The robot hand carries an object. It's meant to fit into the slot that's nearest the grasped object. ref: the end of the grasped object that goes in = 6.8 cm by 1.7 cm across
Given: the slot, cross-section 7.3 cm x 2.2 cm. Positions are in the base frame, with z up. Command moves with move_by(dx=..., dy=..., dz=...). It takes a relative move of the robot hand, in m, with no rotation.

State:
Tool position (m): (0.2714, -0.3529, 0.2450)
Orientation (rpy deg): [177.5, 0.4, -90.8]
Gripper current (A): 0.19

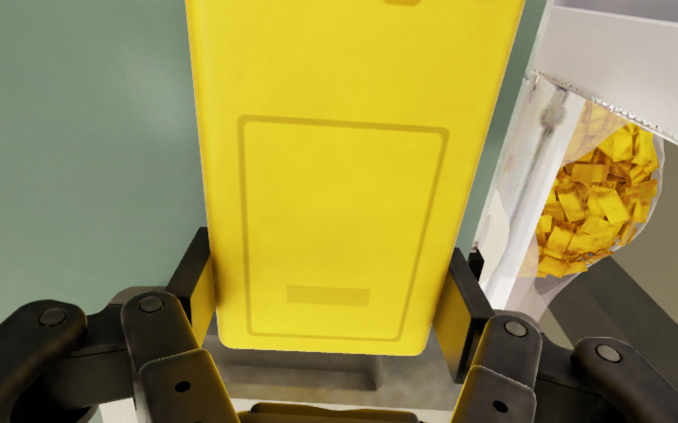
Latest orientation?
[177.5, 0.4, -90.8]
